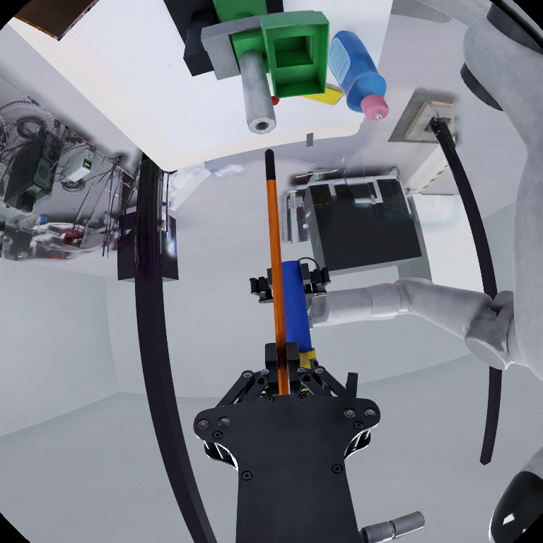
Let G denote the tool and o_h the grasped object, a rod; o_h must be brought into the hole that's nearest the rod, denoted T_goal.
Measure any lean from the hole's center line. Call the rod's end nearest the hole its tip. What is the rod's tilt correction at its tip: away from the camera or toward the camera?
The tip needs 4° away from the camera.
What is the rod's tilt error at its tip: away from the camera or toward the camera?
The tip is off by 4° toward the camera.
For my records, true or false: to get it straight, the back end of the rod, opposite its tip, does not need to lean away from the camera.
True
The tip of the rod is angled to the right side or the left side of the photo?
It is angled to the right side.
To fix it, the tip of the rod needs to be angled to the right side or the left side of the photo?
It needs to be angled to the left side.
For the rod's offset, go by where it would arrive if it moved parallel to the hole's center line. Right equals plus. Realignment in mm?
-2.1 mm
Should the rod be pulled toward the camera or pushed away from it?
pushed
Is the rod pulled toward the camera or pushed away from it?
pulled
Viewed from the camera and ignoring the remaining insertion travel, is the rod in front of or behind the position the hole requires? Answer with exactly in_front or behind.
in_front
